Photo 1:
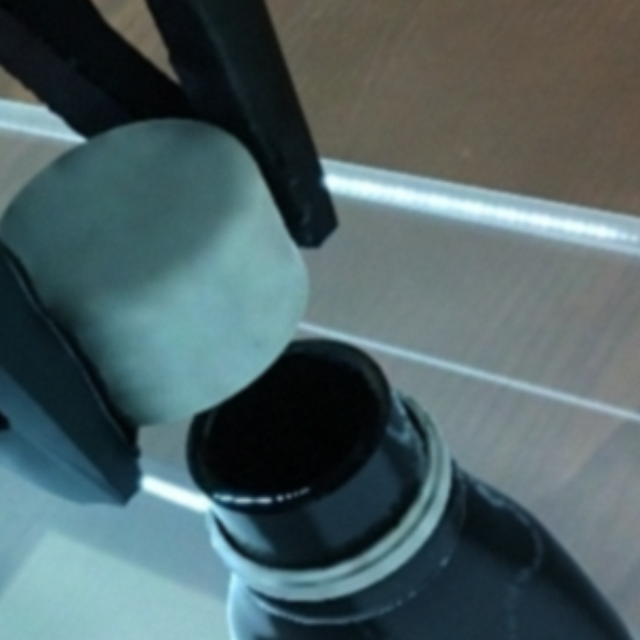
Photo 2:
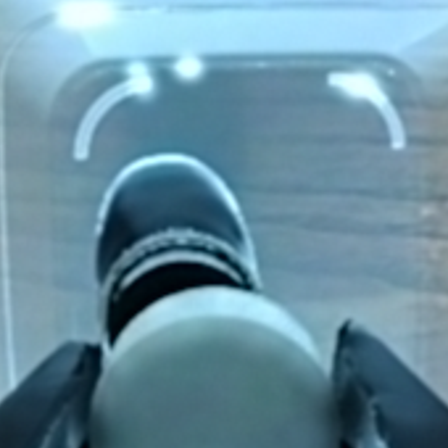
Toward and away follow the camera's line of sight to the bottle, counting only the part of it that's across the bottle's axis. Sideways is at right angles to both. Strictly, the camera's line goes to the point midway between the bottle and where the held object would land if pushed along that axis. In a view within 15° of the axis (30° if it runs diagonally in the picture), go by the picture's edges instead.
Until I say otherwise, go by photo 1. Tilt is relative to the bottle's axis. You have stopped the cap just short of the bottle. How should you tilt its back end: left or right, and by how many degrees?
Left, 4°
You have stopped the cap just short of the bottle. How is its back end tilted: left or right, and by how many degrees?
Right, 4°
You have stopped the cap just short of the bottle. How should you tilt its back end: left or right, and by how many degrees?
Left, 4°
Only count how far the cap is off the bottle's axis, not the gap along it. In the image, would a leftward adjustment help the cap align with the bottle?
No
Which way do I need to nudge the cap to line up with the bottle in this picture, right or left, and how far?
Right, 4.3 mm
